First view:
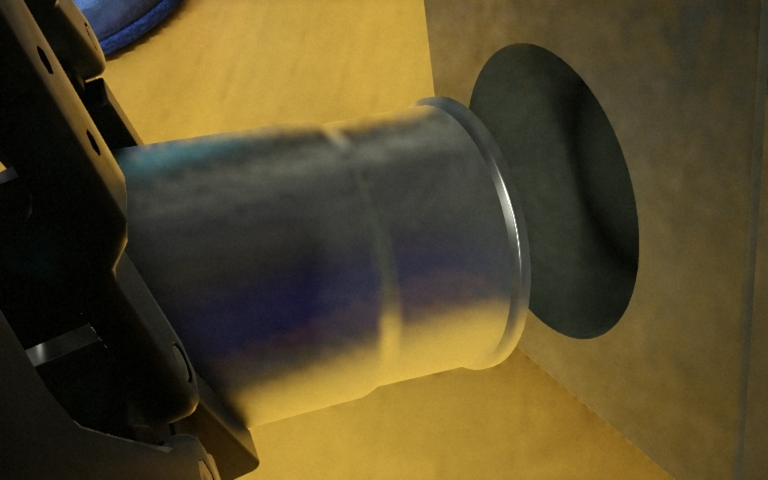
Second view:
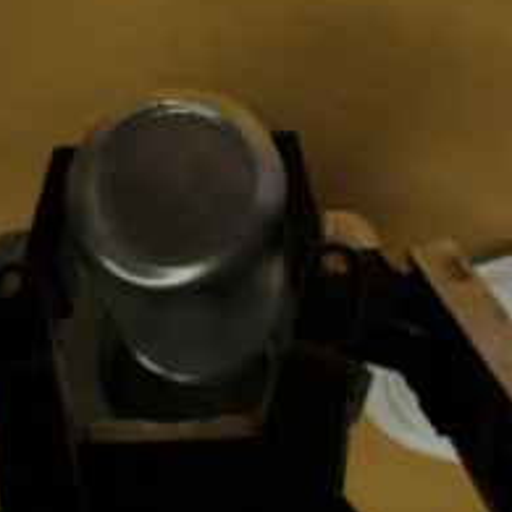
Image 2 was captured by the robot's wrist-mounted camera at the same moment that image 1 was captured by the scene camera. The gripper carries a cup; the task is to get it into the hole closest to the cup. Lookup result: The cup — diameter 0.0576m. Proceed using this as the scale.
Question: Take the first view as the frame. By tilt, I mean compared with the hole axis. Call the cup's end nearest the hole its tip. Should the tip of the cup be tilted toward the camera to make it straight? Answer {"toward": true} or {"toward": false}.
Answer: {"toward": true}
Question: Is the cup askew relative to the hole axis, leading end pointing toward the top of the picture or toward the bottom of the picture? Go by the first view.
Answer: down
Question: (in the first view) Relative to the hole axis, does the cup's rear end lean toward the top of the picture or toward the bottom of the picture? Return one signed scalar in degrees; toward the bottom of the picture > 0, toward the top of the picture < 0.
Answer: -4
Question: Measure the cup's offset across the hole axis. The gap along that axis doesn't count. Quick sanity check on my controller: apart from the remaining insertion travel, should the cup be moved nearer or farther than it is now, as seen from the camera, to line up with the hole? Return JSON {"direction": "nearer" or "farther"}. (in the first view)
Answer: {"direction": "nearer"}
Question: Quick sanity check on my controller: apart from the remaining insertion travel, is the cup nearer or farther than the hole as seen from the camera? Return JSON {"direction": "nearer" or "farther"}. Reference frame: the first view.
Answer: {"direction": "farther"}
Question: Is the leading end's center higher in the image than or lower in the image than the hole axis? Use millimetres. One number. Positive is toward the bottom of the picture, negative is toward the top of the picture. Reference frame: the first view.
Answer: 3
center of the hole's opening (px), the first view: [538, 195]
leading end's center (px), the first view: [450, 233]
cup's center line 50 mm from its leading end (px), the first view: [215, 283]
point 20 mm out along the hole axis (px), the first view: [448, 221]
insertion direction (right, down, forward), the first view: [0.92, -0.27, 0.29]
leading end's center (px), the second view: [196, 285]
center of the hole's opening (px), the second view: [183, 344]
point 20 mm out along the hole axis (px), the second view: [177, 321]
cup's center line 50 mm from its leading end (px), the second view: [183, 228]
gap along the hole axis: 14 mm
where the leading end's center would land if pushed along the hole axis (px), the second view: [199, 302]
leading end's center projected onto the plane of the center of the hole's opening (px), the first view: [509, 216]
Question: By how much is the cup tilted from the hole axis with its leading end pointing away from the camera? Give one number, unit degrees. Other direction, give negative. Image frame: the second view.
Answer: 6
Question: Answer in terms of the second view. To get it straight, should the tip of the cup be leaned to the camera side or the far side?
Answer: Lean it 6° to the camera side.
